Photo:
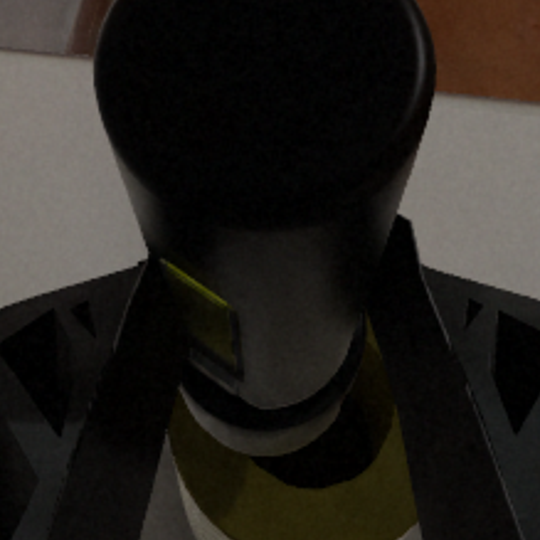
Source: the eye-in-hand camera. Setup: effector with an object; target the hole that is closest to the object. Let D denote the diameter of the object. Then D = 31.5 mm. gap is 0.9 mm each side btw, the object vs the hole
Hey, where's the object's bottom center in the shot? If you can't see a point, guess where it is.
(266, 366)
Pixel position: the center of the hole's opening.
(312, 398)
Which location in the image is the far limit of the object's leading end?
(279, 284)
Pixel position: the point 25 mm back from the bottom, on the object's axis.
(266, 335)
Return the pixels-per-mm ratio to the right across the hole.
4.9
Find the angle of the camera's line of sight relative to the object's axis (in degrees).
11
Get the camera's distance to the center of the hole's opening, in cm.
20.3 cm
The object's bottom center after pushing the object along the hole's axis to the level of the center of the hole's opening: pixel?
(264, 398)
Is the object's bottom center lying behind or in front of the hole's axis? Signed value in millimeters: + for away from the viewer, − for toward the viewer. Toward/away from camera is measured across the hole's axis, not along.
-2
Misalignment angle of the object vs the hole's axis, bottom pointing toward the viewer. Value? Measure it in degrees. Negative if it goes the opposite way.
-7
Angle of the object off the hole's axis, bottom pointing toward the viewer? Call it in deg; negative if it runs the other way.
-7
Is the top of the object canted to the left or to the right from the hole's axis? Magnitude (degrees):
0°
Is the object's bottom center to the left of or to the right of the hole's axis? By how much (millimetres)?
10 mm left
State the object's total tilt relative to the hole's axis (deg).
7
